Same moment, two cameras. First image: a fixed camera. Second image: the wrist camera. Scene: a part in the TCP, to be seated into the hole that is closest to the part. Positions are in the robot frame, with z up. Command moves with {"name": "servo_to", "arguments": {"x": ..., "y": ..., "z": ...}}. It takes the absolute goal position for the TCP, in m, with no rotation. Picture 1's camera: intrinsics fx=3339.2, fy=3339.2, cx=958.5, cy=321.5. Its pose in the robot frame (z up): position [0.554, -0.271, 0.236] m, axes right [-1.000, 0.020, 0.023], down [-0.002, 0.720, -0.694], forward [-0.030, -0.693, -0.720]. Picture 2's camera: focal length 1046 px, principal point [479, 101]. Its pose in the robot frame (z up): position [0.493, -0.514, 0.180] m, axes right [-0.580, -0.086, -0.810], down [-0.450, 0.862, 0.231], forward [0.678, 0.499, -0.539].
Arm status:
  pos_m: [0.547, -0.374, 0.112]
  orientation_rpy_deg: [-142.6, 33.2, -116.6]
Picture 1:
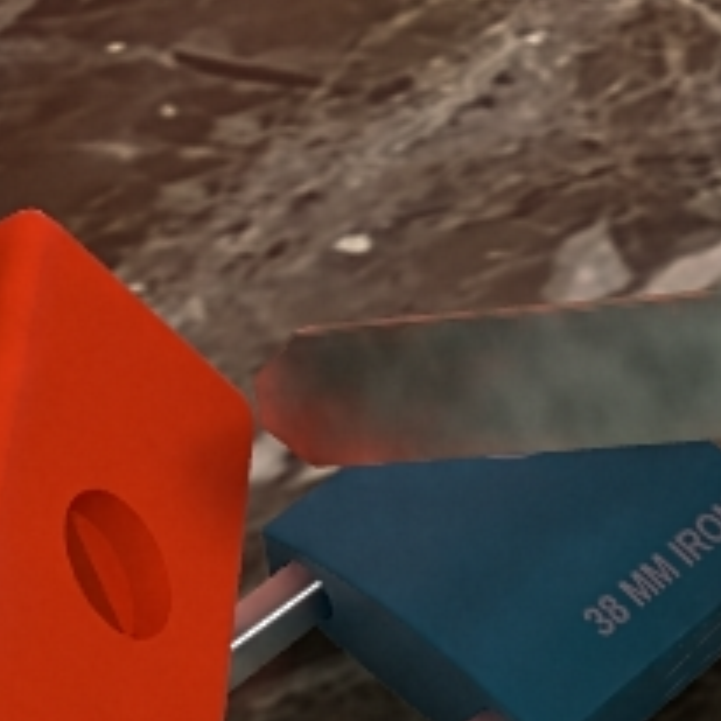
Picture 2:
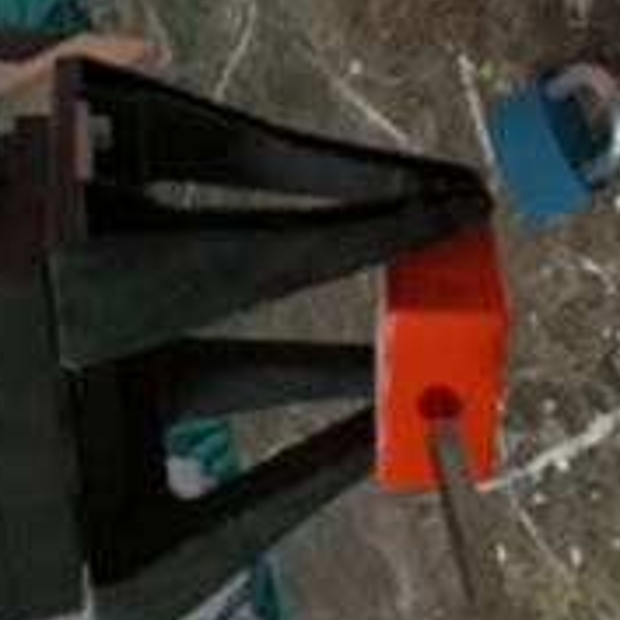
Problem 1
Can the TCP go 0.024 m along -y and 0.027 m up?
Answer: {"name": "servo_to", "arguments": {"x": 0.547, "y": -0.398, "z": 0.139}}
